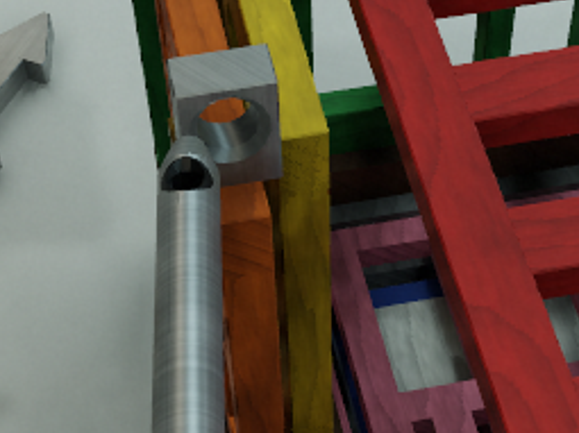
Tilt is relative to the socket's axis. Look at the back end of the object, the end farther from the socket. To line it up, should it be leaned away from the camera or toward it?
Away

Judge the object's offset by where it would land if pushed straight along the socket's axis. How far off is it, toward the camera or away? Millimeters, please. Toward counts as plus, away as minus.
+5 mm

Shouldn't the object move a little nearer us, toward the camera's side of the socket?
No

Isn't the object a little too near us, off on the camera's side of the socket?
Yes

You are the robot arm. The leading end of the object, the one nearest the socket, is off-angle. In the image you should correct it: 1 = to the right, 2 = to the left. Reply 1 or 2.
2

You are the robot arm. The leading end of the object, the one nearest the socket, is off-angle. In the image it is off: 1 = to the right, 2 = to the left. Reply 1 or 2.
1

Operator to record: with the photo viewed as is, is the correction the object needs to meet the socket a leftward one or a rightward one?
Rightward
